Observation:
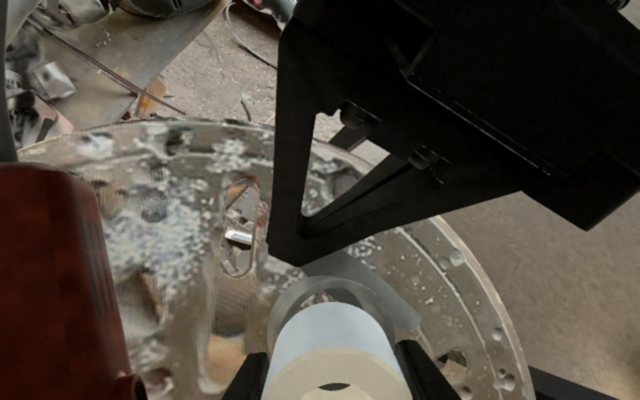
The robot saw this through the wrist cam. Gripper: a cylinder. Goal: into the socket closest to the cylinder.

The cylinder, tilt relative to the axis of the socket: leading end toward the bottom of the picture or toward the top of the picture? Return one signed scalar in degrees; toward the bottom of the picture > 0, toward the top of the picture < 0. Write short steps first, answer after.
Leading end at (332, 357)
20 mm back along its center line: (335, 395)
If it were straight, that would be at (355, 379)
The difference has a component of 15.9 px toward the bottom of the picture
At about 4.32 px/mm, that's 15.9 / 4.32 = 3.7 mm
Its rear end leans asin(3.7 / 20) = 11° that way, so its leading end points toward the top of the picture
Answer: -11

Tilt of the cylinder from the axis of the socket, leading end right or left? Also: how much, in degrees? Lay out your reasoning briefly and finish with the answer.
Leading end at (332, 357)
20 mm back along its center line: (335, 395)
If it were straight, that would be at (355, 379)
The difference has a component of 19.8 px left
At about 3.88 px/mm, that's 19.8 / 3.88 = 5.1 mm
Its rear end leans asin(5.1 / 20) = 15° that way, so its leading end points right
Answer: right, 15°

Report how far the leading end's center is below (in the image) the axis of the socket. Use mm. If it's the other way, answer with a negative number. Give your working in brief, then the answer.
Leading end at (332, 357), socket at (338, 343)
Gap along the axis ≈ 6.0 mm
Pushed straight in, it lands at (326, 352)
Its miss has a component of 7.6 px toward the bottom of the picture
Scale that way ≈ 3.32 px/mm
Offset = 7.6 / 3.32 = 2.3 mm
Answer: 2.3

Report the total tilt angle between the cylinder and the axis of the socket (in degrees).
18°
